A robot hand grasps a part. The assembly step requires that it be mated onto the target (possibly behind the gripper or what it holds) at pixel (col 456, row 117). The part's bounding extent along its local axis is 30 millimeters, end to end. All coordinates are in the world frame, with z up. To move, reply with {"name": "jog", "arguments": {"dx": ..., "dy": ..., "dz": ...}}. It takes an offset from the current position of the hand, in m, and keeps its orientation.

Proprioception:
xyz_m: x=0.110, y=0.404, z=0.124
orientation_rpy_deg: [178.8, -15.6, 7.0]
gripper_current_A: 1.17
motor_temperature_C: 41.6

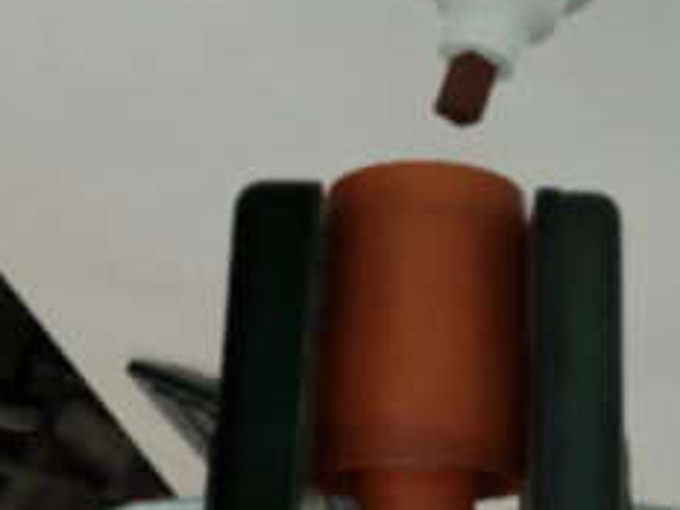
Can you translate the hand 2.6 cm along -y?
{"name": "jog", "arguments": {"dx": 0.000, "dy": -0.026, "dz": 0.000}}
